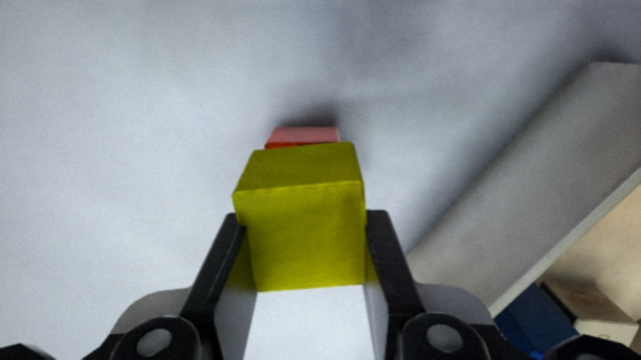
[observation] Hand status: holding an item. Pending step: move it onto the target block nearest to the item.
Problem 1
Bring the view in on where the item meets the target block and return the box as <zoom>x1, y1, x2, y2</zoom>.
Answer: <zoom>160, 60, 390, 290</zoom>
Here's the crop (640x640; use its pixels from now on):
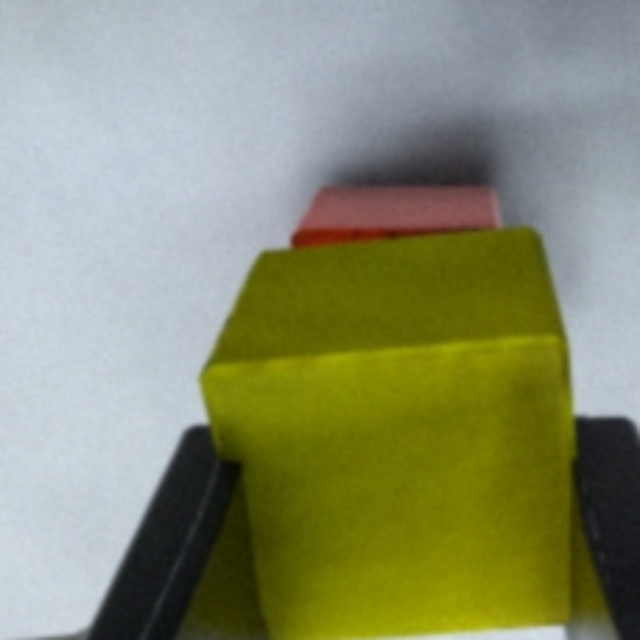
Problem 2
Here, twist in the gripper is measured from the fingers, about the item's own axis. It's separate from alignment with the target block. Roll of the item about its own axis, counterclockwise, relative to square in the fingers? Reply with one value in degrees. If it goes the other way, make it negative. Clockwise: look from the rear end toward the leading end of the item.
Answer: 4
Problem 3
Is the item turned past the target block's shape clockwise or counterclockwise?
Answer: counterclockwise
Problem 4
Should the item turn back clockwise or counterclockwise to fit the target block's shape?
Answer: clockwise
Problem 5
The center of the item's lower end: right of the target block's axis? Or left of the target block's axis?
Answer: right
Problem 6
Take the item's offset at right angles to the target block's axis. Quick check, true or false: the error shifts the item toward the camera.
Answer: True
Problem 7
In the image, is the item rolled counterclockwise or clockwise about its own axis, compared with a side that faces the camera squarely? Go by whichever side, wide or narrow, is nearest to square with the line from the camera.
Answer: counterclockwise
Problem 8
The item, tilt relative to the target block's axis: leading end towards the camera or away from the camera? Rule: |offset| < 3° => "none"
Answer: towards
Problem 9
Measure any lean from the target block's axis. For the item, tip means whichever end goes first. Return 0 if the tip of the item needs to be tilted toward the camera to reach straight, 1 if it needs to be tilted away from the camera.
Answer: 1
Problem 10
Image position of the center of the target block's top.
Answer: (398, 330)
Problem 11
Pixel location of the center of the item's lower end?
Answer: (412, 362)
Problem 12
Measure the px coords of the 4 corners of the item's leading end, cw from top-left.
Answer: (253, 249), (541, 221), (556, 463), (300, 485)
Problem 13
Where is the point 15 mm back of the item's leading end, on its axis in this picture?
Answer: (408, 432)
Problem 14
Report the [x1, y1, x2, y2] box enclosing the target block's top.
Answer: [286, 229, 505, 425]
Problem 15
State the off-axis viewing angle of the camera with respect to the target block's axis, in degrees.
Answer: 21
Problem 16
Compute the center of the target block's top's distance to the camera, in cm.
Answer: 14.2 cm
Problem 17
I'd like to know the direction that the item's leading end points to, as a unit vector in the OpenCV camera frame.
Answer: [0.00, -0.43, 0.90]
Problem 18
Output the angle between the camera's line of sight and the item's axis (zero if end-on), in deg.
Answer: 27
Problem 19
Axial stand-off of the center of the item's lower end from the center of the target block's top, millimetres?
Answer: 29.1 mm
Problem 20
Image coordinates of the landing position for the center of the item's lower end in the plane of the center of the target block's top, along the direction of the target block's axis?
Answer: (420, 282)
